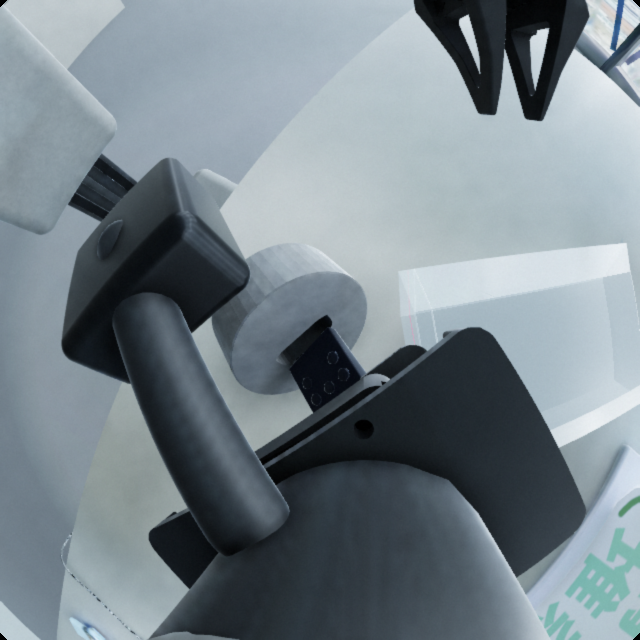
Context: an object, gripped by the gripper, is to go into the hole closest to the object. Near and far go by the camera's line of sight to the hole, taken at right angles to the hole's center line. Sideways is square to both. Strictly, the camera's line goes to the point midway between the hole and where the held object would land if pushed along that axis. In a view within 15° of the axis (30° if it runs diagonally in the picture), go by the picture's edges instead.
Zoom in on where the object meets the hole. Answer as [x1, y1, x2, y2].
[260, 300, 370, 410]
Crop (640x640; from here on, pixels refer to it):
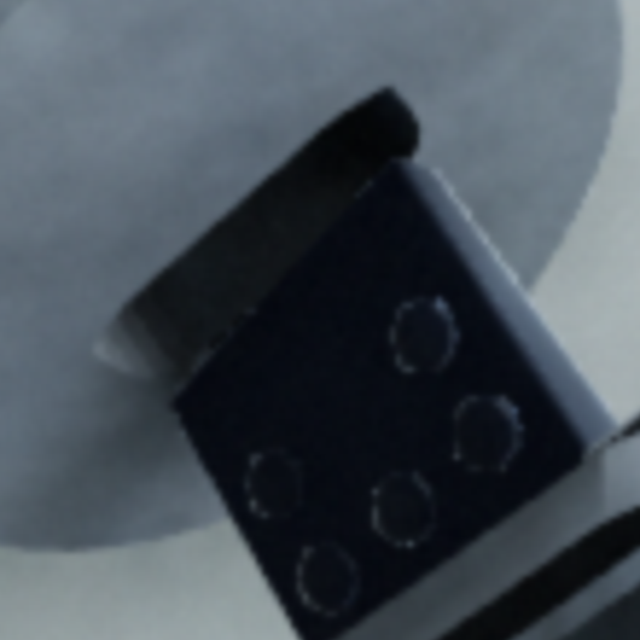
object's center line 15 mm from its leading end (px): [375, 403]
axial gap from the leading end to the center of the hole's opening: 4.9 mm
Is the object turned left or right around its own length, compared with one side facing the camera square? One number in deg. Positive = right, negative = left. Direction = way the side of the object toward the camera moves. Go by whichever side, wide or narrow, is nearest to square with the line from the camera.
-33
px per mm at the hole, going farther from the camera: 6.1
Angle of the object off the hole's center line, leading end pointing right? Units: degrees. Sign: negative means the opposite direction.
6
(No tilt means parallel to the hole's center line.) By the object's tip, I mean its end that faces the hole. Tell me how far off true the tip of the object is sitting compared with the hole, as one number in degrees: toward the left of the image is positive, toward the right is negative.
-6°
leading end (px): [301, 284]
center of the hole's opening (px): [263, 240]
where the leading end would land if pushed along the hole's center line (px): [277, 253]
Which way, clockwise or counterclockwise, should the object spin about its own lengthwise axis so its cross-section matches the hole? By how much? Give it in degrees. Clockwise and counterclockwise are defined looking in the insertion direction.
23 deg clockwise
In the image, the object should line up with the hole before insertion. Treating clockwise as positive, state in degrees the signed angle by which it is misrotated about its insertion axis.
-23°
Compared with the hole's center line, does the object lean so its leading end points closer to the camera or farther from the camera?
closer
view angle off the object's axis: 64 deg
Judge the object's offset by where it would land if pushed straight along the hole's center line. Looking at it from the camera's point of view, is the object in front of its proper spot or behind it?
behind
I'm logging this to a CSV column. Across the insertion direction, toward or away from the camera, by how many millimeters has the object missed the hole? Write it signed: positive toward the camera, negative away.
-3.1
